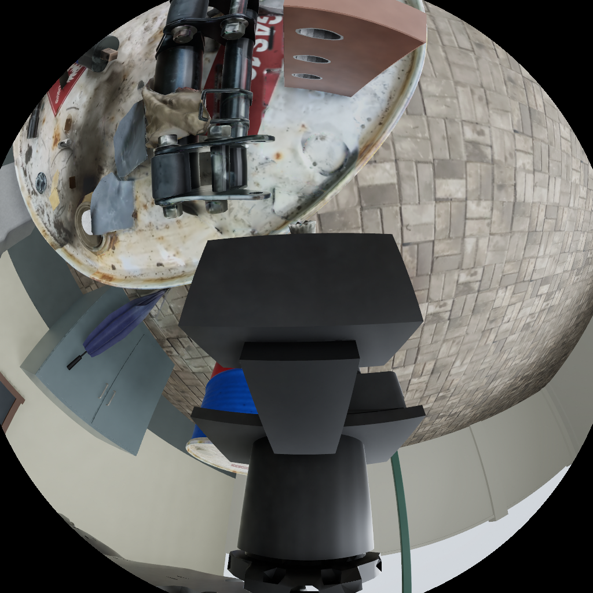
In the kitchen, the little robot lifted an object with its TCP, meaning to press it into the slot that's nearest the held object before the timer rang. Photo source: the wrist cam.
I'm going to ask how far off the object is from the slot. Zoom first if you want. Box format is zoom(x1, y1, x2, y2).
zoom(210, 0, 500, 290)
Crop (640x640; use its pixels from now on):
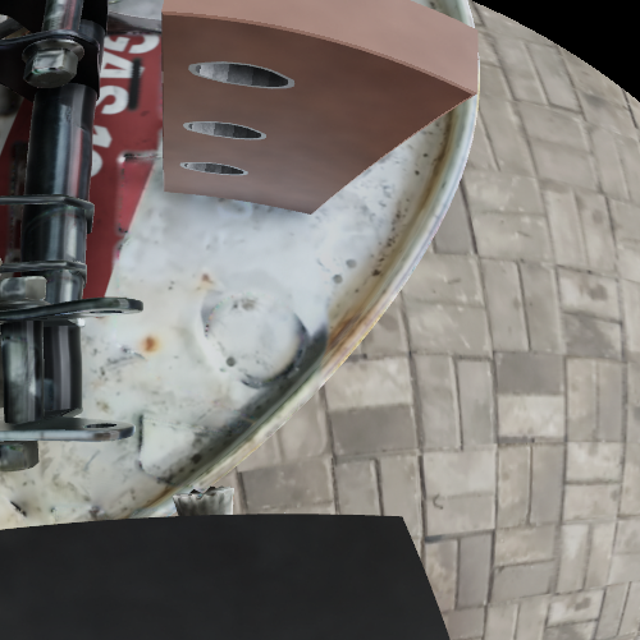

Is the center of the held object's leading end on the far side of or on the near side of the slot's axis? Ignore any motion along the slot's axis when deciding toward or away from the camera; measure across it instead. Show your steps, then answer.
Leading end at [203, 488], slot at [225, 130]
Gap along the axis ≈ 101.6 mm
Pushed straight in, it lands at [252, 123]
Its miss has a component of 10.2 px to the near side
Scale that way ≈ 1.55 px/mm
Offset = 10.2 / 1.55 = 6.6 mm
Answer: near side

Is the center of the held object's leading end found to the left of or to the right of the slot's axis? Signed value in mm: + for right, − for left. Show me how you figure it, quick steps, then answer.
Leading end at [203, 488], slot at [225, 130]
Gap along the axis ≈ 101.6 mm
Pushed straight in, it lands at [252, 123]
Its miss has a component of 26.4 px right
Scale that way ≈ 4.1 px/mm
Offset = 26.4 / 4.1 = 6.4 mm
Answer: 6.4

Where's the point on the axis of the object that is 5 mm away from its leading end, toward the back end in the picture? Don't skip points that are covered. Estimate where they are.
[204, 506]

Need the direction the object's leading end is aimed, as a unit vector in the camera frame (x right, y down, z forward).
[-0.06, -0.80, -0.60]

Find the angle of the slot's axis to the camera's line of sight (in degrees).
63 degrees

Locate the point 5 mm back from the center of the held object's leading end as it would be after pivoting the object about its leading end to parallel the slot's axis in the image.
[201, 506]

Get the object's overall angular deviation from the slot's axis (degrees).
10 degrees
